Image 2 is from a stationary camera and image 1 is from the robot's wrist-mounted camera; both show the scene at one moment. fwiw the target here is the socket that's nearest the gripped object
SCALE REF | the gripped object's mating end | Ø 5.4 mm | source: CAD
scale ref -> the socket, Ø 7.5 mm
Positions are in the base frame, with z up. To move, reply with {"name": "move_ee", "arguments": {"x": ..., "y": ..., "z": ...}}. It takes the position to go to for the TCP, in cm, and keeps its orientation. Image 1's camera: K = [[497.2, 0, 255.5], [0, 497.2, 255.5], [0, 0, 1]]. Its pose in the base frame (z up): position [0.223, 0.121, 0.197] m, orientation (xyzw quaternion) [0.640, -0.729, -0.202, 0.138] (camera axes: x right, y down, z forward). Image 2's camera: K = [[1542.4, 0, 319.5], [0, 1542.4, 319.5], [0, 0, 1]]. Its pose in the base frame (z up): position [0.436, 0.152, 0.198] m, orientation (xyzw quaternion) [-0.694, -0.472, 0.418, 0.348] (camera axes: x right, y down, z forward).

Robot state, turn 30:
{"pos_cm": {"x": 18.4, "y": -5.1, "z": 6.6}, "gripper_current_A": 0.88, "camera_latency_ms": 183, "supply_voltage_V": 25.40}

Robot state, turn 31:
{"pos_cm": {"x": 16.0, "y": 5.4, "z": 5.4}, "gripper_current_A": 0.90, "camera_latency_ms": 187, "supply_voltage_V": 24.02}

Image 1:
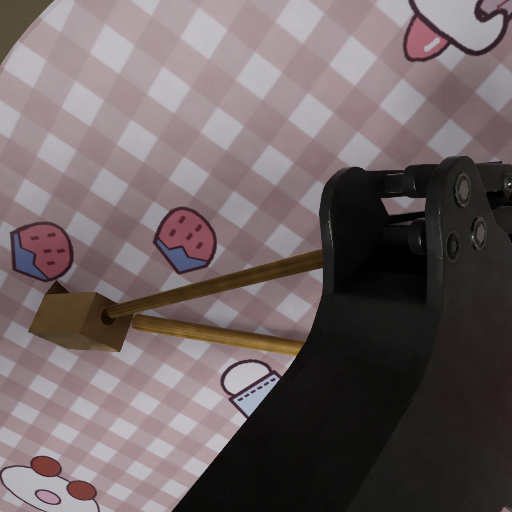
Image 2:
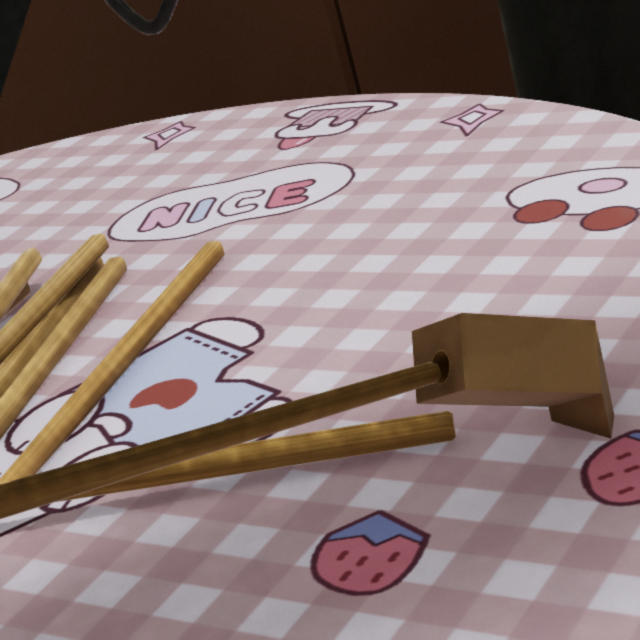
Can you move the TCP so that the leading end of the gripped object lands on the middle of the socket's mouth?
{"name": "move_ee", "arguments": {"x": 15.8, "y": 5.5, "z": 5.4}}

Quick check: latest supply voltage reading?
24.02 V
